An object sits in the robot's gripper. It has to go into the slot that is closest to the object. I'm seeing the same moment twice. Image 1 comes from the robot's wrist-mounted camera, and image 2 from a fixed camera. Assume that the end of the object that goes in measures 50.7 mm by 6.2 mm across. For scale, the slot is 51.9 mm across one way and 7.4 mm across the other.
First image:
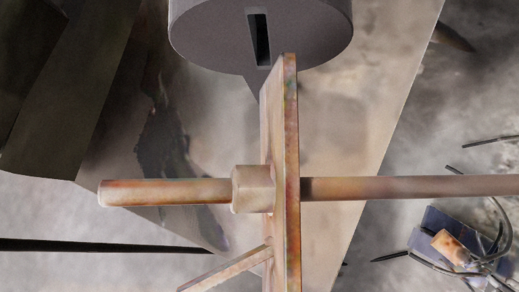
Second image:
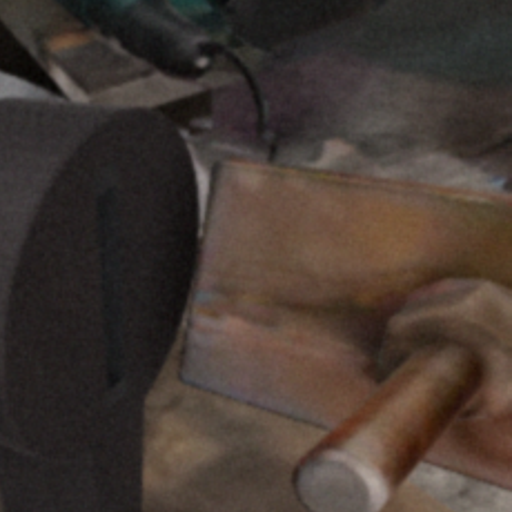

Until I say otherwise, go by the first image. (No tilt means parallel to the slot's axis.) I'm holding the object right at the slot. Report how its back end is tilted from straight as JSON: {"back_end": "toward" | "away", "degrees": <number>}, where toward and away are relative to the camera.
{"back_end": "away", "degrees": 2}
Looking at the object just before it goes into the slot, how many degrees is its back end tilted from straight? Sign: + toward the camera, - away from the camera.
-2°
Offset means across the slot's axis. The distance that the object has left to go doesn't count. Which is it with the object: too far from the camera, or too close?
Too close to the camera, 6.1 mm.
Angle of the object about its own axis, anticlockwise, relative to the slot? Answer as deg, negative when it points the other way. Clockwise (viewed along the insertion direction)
-13
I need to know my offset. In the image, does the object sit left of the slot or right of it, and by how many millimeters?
Right of it, 6.1 mm
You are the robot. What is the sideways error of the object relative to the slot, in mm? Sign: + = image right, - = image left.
+6.1 mm
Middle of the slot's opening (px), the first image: (260, 43)
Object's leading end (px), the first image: (275, 73)
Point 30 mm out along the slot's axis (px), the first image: (261, 106)
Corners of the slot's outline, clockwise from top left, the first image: (246, 14), (265, 13), (271, 65), (257, 66)
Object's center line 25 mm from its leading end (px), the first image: (276, 130)
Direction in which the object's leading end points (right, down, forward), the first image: [-0.02, -0.99, 0.15]
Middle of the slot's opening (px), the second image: (112, 293)
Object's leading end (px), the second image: (199, 273)
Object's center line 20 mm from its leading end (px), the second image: (297, 297)
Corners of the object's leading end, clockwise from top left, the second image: (210, 160), (224, 154), (188, 374), (176, 382)
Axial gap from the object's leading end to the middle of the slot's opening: 17.1 mm
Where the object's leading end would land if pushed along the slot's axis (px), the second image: (125, 258)
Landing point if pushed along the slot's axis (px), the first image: (274, 37)
